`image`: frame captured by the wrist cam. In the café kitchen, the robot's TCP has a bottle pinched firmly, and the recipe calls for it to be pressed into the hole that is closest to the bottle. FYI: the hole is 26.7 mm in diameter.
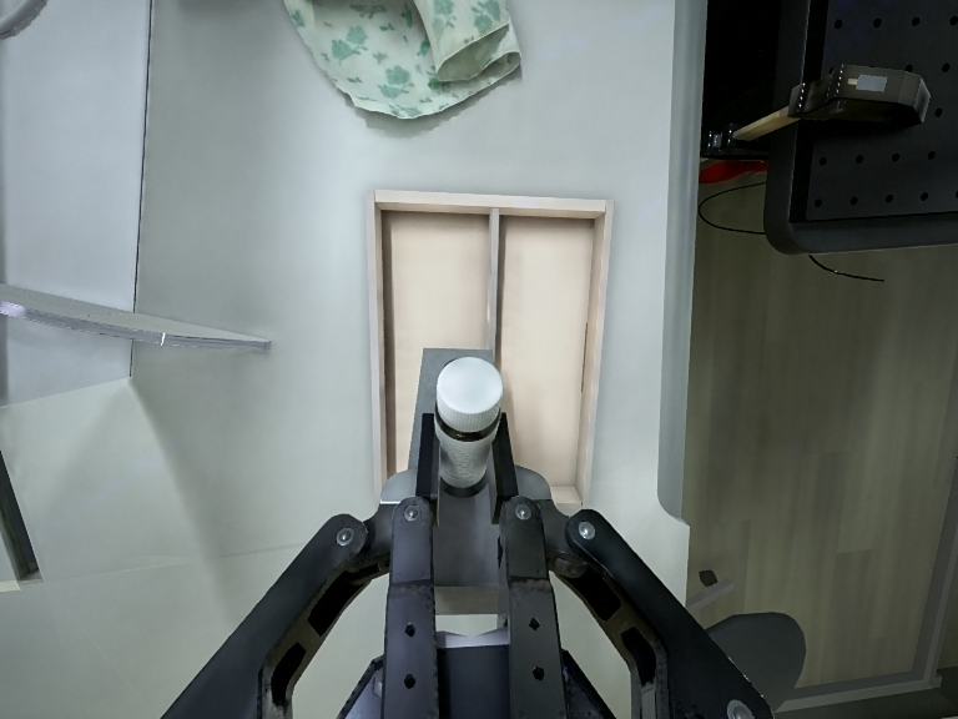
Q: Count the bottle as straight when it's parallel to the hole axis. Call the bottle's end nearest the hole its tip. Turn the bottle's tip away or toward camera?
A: toward
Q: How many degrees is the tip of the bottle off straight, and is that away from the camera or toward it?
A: 13°, away from the camera
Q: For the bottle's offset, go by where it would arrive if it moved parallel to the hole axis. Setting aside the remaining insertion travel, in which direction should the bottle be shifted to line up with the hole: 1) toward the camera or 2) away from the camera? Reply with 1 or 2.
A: 1
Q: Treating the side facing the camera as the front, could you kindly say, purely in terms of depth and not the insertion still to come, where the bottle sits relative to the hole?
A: Behind it
